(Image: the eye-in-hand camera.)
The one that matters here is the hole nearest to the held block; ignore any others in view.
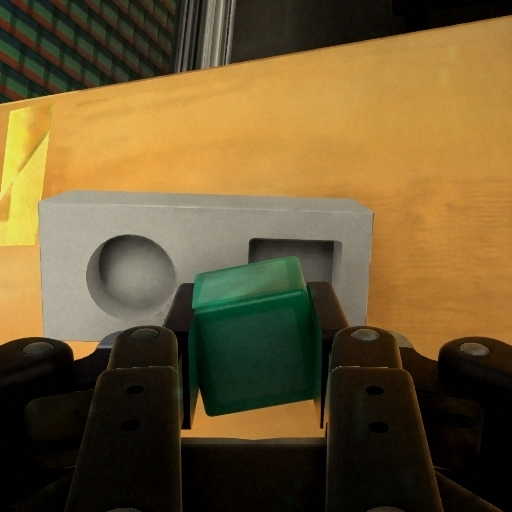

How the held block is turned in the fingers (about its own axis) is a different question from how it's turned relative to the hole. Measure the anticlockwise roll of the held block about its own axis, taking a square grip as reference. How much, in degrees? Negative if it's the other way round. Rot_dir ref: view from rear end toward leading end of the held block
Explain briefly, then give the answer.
Across its leading end, its midline runs from x=204, y=319 to x=306, y=301
Square in the fingers, that would run from x=202, y=310 to x=307, y=310
So it's rolled about 11° anticlockwise
Answer: +11

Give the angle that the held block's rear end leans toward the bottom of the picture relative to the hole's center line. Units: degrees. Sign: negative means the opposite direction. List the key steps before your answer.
Leading end at x=254, y=310
20 mm back along its center line: x=254, y=340
If it were straight, that would be at x=256, y=334
The difference has a component of 5.2 px toward the bottom of the picture
At about 3.94 px/mm, that's 5.2 / 3.94 = 1.3 mm
Its rear end leans asin(1.3 / 20) = 4° that way, so its leading end points toward the top of the picture
Answer: +4

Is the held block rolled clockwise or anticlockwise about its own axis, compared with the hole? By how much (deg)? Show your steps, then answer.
Across its leading end, its midline runs from x=204, y=319 to x=306, y=301
Matched to the hole, that would run from x=202, y=308 to x=306, y=312
So it's rolled about 13° anticlockwise
Answer: anticlockwise, 13 degrees

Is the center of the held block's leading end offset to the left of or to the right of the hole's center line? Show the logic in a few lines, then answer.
Leading end at x=254, y=310, hole at x=293, y=283
Gap along the axis ≈ 30.4 mm
Pushed straight in, it lands at x=253, y=283
Its miss has a component of 40.7 px to the left
Scale that way ≈ 3.09 px/mm
Offset = 40.7 / 3.09 = 13.2 mm
Answer: left

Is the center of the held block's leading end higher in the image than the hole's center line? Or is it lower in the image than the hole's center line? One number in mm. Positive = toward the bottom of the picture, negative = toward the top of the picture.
-0.1

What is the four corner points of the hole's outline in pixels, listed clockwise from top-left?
x=248, y=237, x=342, y=240, x=337, y=326, x=246, y=324

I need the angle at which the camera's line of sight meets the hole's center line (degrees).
15 degrees

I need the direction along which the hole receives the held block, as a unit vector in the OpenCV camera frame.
[-0.02, -0.20, 0.98]

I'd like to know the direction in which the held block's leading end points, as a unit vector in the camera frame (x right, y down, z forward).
[0.00, -0.27, 0.96]
